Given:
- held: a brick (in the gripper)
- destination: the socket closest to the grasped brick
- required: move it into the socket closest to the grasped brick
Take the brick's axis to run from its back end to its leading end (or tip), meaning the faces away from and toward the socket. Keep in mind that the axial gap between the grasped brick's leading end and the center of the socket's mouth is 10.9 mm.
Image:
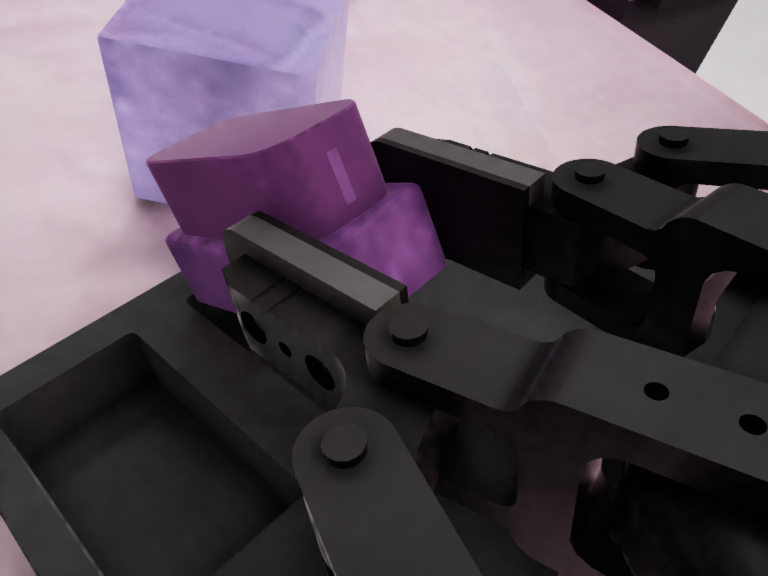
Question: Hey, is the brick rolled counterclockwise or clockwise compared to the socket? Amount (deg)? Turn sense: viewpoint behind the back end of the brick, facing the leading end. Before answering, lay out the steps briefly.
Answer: Across its leading end, its midline runs from [258, 320] to [355, 251]
Matched to the socket, that would run from [257, 320] to [356, 251]
So it's rolled about 1° counterclockwise
So: Counterclockwise, 1°
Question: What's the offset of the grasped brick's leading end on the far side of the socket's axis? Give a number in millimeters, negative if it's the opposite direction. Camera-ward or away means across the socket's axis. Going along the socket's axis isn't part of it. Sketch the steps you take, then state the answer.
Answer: Leading end at [309, 284], socket at [318, 320]
Gap along the axis ≈ 10.9 mm
Pushed straight in, it lands at [317, 319]
Its miss has a component of 1.7 px away from the camera
Scale that way ≈ 2.77 px/mm
Offset = 1.7 / 2.77 = 0.6 mm
So: 0.6
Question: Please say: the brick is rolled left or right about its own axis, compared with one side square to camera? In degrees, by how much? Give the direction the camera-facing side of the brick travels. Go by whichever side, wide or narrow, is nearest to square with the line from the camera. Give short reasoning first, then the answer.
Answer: Across its leading end, its midline runs from [258, 320] to [355, 251]
Square to the camera, that would run from [248, 311] to [368, 257]
So it's rolled about 27° right
So: Right, 27°
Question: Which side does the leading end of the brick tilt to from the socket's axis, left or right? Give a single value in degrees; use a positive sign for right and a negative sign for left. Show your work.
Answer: Leading end at [309, 284]
30 mm back along its center line: [253, 162]
If it were straight, that would be at [283, 168]
The difference has a component of 28.2 px left
At about 4.96 px/mm, that's 28.2 / 4.96 = 5.7 mm
Its back end leans asin(5.7 / 30) = 11° that way, so its leading end points right
So: 11
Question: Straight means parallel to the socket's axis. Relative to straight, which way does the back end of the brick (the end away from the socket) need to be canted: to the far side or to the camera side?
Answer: Camera side
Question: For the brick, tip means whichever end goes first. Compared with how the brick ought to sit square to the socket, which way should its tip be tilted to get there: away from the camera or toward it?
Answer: Away from the camera
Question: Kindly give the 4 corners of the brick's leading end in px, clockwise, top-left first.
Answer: [195, 300], [285, 242], [450, 263], [346, 348]
